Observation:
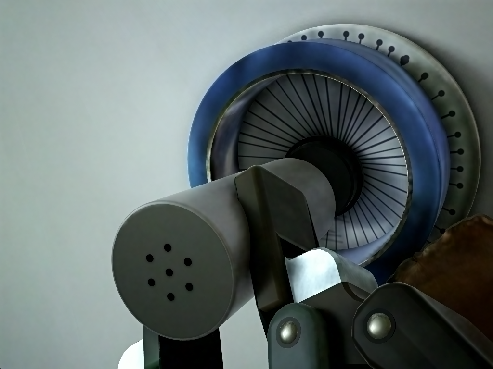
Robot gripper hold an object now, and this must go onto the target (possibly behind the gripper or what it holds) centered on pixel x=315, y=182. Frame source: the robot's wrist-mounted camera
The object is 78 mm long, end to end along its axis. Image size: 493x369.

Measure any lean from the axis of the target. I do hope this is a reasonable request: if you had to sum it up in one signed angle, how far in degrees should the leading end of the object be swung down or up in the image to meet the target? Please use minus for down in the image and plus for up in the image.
+7°
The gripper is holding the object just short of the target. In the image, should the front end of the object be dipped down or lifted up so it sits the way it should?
up
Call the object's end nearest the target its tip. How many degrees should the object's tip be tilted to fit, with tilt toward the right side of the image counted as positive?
2°
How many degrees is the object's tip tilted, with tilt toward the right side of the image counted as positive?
-2°
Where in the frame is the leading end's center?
(290, 203)
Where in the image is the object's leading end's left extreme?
(248, 197)
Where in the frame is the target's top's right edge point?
(353, 187)
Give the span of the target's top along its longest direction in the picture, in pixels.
78
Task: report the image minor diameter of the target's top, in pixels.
70
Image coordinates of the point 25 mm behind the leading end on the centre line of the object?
(263, 219)
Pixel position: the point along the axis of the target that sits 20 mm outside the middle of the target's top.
(296, 197)
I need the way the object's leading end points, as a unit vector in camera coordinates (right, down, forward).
[0.41, -0.16, 0.90]
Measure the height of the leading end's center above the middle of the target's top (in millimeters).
25.3
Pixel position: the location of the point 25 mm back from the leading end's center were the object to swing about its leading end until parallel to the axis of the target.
(260, 228)
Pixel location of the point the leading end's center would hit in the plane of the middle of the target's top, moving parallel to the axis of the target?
(315, 183)
